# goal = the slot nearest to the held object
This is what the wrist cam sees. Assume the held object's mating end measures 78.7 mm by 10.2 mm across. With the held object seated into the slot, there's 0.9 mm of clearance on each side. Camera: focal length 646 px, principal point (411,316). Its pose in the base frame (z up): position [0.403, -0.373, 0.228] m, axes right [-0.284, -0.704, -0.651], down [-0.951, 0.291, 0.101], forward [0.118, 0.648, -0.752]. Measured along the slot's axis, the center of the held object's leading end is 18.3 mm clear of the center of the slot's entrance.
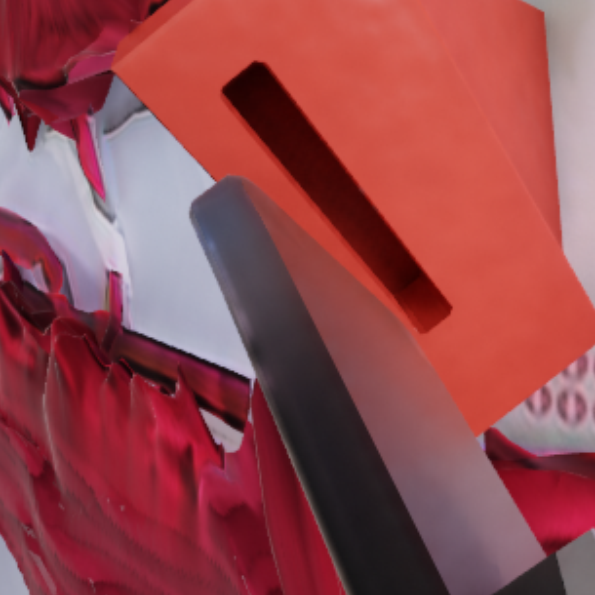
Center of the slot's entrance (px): (353,218)
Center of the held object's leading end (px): (316,270)
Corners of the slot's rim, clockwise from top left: (214,93), (260,55), (455,310), (421,337)
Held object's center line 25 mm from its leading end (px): (367,361)
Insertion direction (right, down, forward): [-0.33, -0.47, 0.82]
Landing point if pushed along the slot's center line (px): (299,238)
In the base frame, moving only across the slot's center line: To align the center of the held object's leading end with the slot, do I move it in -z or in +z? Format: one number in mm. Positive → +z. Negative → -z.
-10.0
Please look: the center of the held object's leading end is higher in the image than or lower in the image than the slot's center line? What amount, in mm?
3.3 mm lower
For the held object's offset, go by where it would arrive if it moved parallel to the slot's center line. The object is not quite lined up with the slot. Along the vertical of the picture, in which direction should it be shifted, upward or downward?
Upward
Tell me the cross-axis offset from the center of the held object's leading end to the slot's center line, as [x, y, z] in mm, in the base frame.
[1.6, -8.7, -10.0]
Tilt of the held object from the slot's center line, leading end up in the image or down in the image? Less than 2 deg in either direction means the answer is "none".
Up
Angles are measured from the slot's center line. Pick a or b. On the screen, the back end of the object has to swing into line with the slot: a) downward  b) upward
b
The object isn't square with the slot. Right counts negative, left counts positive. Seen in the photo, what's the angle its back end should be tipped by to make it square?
10°
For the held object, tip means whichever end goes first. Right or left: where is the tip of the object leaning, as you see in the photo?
left
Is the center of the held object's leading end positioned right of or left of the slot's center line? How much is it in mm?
12.9 mm left
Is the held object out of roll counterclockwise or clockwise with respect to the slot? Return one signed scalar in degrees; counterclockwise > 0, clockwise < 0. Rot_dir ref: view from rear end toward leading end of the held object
1
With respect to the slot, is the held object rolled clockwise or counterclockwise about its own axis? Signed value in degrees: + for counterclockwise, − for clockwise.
1
